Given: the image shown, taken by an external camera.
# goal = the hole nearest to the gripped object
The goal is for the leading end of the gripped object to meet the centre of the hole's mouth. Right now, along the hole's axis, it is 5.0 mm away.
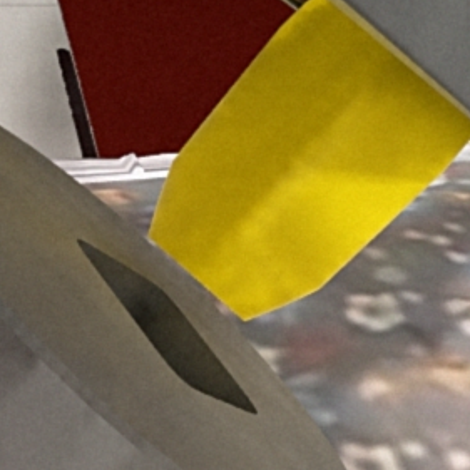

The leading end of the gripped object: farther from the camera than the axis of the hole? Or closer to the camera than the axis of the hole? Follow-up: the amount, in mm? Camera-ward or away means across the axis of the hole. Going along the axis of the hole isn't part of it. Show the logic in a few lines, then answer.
Leading end at [196, 279], hole at [171, 330]
Gap along the axis ≈ 5.0 mm
Pushed straight in, it lands at [158, 314]
Its miss has a component of 2.0 px farther from the camera
Scale that way ≈ 2.23 px/mm
Offset = 2.0 / 2.23 = 0.9 mm
Answer: farther, 0.9 mm

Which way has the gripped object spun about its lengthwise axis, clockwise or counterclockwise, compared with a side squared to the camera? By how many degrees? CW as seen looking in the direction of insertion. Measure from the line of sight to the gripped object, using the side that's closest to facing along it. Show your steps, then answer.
Across its leading end, its midline runs from [158, 245] to [230, 309]
Square to the camera, that would run from [151, 239] to [239, 316]
So it's rolled about 35° counterclockwise
Answer: counterclockwise, 35°

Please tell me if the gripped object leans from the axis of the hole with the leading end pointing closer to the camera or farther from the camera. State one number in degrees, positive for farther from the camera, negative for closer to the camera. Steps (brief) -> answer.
If it were straight, the gripped object would be seen about 81° from end-on
It's seen about 90° from end-on
Its back end leans 90 - 81 = 9° farther from the camera, so its leading end points closer to the camera
Answer: -9

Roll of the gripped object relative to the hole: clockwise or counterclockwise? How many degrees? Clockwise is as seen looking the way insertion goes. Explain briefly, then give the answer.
Across its leading end, its midline runs from [158, 245] to [230, 309]
Matched to the hole, that would run from [168, 254] to [220, 300]
So it's rolled about 19° clockwise
Answer: clockwise, 19°

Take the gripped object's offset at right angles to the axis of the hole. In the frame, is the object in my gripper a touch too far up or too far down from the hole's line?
up
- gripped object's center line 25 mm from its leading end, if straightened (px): [387, 102]
